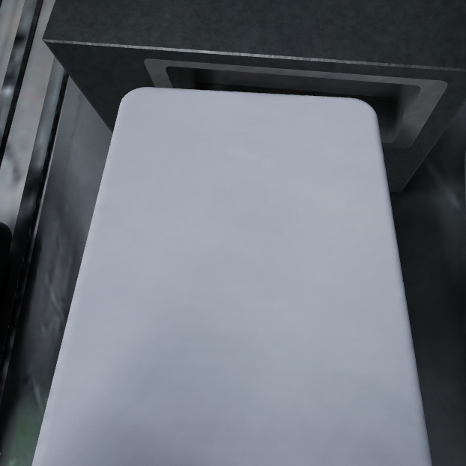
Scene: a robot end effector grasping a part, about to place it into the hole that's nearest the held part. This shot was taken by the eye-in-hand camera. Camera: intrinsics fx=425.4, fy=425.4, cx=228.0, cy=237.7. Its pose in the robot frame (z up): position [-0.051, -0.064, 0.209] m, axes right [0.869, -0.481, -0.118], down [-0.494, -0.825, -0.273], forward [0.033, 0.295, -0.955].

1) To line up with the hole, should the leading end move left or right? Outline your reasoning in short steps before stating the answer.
Leading end at (246, 125), hole at (286, 107)
Gap along the axis ≈ 14.8 mm
Pushed straight in, it lands at (253, 89)
Its miss has a component of 35.7 px left
Scale that way ≈ 2.74 px/mm
Offset = 35.7 / 2.74 = 13.0 mm
Answer: right
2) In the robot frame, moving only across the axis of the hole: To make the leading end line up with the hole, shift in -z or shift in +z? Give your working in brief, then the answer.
Move right ≈ 13.0 mm, along [0.77, -0.63, -0.13]
Move away from the camera ≈ 8.1 mm, along [-0.10, 0.08, -0.99]
z: 13.0 × -0.13 + 8.1 × -0.99 = -9.7 mm
Answer: -z
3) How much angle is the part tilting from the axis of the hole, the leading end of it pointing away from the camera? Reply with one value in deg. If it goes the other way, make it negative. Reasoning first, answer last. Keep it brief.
If it were straight, the part would be seen about 61° from end-on
It's seen about 46° from end-on
Its tail end leans 61 - 46 = 15° towards the camera, so its leading end points away from the camera
Answer: +15
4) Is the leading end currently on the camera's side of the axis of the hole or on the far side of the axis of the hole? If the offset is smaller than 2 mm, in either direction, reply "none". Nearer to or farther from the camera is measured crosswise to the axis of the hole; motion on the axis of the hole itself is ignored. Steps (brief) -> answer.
Leading end at (246, 125), hole at (286, 107)
Gap along the axis ≈ 14.8 mm
Pushed straight in, it lands at (253, 89)
Its miss has a component of 12.9 px towards the camera
Scale that way ≈ 1.58 px/mm
Offset = 12.9 / 1.58 = 8.2 mm
Answer: camera's side
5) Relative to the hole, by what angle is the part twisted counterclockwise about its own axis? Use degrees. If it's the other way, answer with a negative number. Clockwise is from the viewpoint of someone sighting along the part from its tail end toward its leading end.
-6
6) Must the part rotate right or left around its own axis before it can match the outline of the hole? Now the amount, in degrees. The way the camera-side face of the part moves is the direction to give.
left, 6°
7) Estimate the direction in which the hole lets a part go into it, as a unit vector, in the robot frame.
[0.63, 0.77, 0.00]
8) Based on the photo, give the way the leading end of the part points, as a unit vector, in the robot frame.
[0.49, 0.84, -0.23]
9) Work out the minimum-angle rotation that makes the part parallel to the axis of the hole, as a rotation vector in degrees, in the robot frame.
[10, -8, -9]
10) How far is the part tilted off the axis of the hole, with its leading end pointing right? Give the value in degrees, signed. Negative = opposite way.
-7
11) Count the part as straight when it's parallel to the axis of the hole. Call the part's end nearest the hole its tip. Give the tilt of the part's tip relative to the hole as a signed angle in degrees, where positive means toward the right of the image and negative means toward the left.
-7°
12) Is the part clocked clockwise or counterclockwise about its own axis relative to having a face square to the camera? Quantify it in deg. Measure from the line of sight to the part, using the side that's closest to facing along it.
clockwise, 1°
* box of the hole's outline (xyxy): [164, 65, 422, 143]
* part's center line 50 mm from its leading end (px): (240, 253)
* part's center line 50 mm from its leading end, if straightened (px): (220, 264)
